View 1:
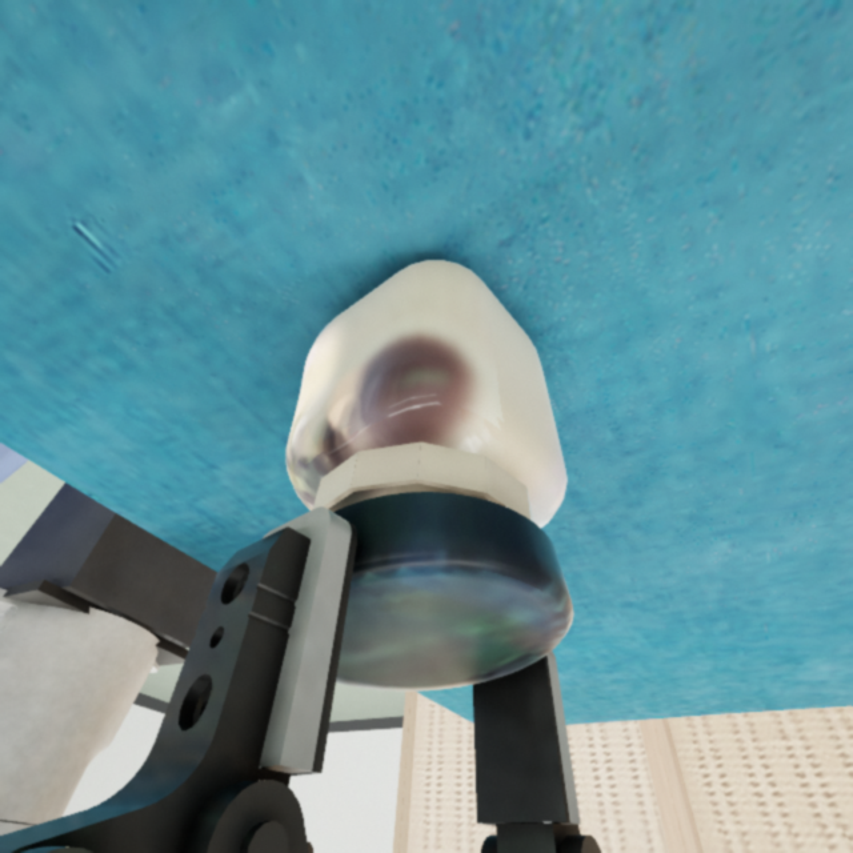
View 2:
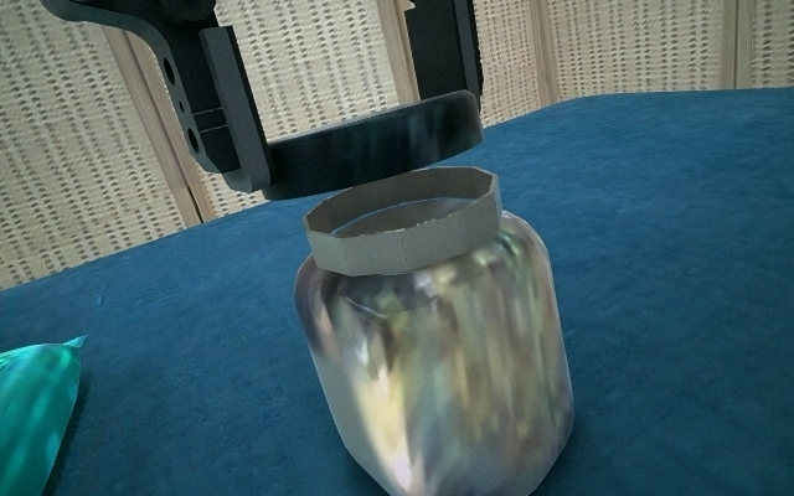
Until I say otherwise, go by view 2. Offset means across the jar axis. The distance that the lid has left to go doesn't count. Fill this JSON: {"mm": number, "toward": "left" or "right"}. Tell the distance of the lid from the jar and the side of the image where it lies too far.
{"mm": 5.3, "toward": "left"}
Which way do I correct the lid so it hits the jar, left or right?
right
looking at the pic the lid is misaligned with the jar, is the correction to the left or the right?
to the right
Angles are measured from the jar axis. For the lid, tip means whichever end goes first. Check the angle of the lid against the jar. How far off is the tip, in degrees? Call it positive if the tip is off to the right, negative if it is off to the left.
+2°
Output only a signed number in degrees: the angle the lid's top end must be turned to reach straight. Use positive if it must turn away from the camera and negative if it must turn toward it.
-5
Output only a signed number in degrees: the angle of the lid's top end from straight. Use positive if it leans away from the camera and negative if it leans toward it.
5
